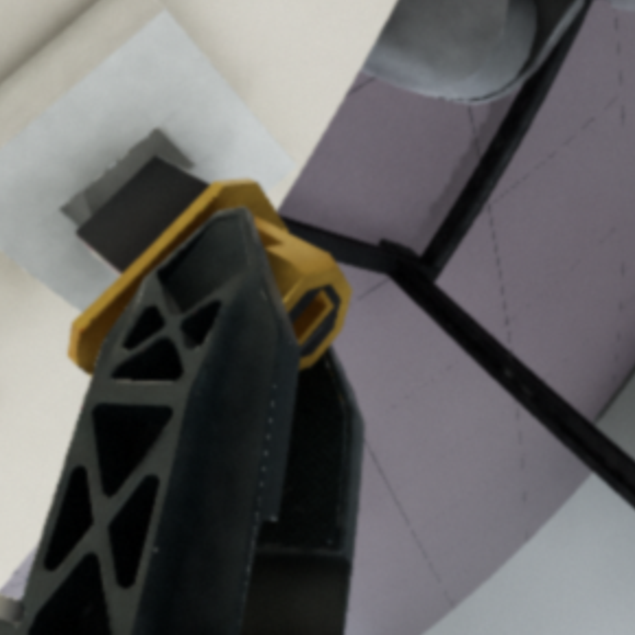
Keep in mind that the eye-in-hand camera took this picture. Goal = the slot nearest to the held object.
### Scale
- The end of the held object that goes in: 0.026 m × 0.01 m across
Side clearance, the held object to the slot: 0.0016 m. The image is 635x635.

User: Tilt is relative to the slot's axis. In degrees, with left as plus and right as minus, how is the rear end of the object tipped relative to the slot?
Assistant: -19°

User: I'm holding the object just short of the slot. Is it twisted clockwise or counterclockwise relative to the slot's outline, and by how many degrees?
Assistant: Clockwise, 7 degrees.

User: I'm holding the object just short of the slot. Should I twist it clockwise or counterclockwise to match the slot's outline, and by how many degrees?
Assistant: Counterclockwise, 7 degrees.

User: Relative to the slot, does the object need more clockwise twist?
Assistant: No.

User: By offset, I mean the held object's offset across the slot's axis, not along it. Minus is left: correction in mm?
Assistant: 2.6 mm

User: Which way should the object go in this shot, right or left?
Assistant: It should go right.
